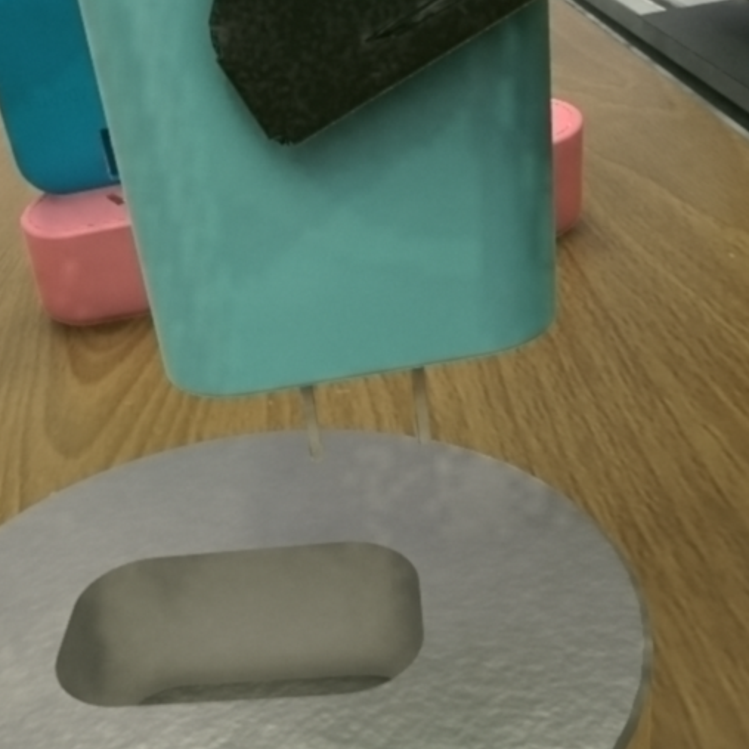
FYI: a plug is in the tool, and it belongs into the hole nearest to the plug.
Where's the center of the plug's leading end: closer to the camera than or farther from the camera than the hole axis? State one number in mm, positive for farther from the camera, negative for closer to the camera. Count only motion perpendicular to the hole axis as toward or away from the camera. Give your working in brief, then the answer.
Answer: Lower end at [368, 444], hole at [237, 618]
Gap along the axis ≈ 14.6 mm
Pushed straight in, it lands at [380, 542]
Its miss has a component of 53.0 px farther from the camera
Scale that way ≈ 4.81 px/mm
Offset = 53.0 / 4.81 = 11.0 mm
Answer: 11.0
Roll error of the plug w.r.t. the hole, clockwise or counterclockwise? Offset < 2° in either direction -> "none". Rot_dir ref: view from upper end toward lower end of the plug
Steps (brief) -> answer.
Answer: Across its lower end, its midline runs from [310, 453] to [427, 435]
Matched to the hole, that would run from [310, 451] to [428, 438]
So it's rolled about 6° counterclockwise
Answer: counterclockwise
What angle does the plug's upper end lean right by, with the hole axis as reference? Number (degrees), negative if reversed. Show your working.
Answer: Lower end at [368, 444]
30 mm back along its center line: [337, 205]
If it were straight, that would be at [339, 204]
The difference has a component of 3.1 px left
At about 9.43 px/mm, that's 3.1 / 9.43 = 0.3 mm
Its upper end leans asin(0.3 / 30) = 1° that way, so its lower end points right
Answer: -1
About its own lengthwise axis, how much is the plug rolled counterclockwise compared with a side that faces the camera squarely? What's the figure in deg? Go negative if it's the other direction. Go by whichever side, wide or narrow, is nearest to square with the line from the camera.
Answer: 3
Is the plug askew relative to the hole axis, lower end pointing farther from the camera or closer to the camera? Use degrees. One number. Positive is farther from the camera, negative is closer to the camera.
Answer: 0
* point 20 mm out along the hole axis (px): [208, 478]
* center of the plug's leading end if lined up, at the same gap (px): [216, 518]
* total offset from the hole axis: 21.9 mm
